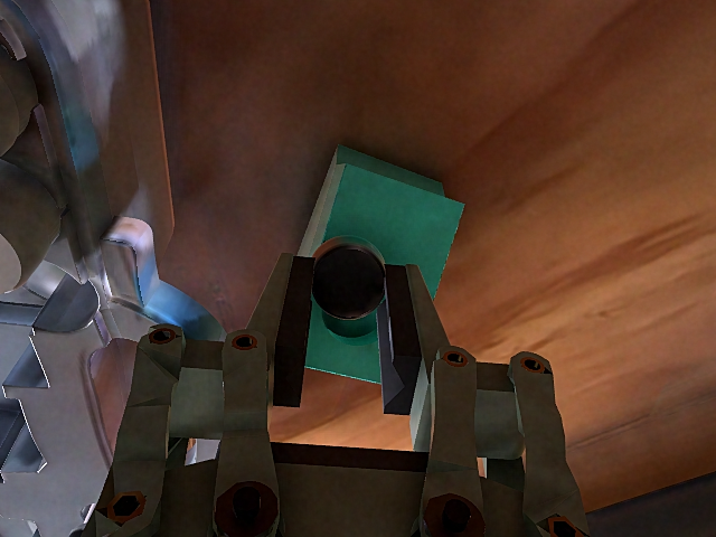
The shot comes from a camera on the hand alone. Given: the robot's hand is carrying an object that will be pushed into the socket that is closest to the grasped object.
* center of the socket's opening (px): [360, 308]
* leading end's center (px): [347, 273]
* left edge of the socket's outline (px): [321, 310]
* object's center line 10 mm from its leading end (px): [348, 278]
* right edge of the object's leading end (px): [386, 273]
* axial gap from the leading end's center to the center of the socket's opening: 17.1 mm
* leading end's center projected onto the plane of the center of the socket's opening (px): [338, 266]
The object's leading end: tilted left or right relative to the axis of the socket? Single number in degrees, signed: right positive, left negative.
11
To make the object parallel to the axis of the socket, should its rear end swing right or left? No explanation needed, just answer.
right
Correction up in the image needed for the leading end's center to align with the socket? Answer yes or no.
no
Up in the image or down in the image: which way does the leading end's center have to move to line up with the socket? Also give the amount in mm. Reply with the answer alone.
17.6 mm down
